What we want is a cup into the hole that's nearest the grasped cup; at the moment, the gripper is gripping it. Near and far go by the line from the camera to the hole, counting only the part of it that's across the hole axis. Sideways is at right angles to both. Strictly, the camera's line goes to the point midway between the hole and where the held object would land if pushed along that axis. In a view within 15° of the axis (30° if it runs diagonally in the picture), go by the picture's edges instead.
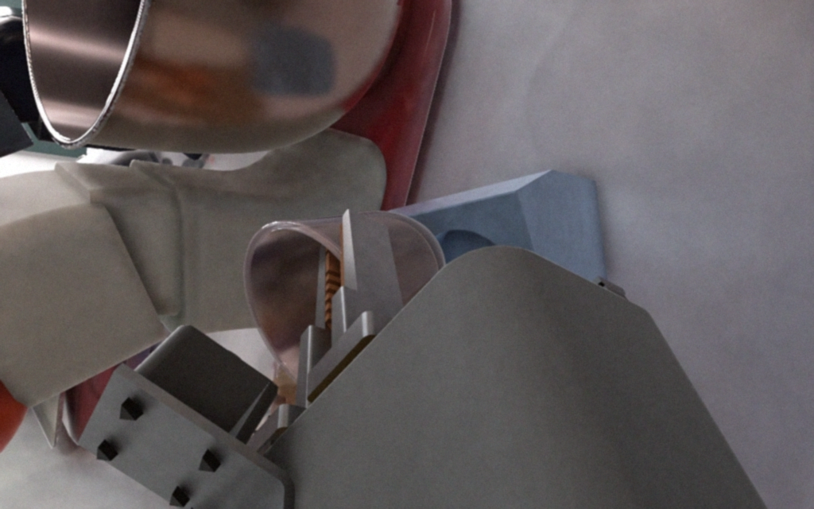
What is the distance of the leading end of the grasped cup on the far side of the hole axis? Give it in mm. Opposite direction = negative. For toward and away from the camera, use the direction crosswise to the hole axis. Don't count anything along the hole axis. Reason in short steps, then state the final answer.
Leading end at (409, 258), hole at (467, 284)
Gap along the axis ≈ 22.2 mm
Pushed straight in, it lands at (436, 242)
Its miss has a component of 0.7 px away from the camera
Scale that way ≈ 1.61 px/mm
Offset = 0.7 / 1.61 = 0.4 mm
Answer: +0.4
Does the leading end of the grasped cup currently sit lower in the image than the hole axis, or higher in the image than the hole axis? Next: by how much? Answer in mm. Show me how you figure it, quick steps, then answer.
Leading end at (409, 258), hole at (467, 284)
Gap along the axis ≈ 22.2 mm
Pushed straight in, it lands at (436, 242)
Its miss has a component of 52.5 px up in the image
Scale that way ≈ 2.09 px/mm
Offset = 52.5 / 2.09 = 25.1 mm
Answer: 25.1 mm higher
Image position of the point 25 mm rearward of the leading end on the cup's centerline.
(373, 279)
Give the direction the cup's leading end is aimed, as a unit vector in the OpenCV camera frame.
[0.60, -0.34, 0.73]
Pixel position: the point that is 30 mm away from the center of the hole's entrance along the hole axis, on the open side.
(432, 311)
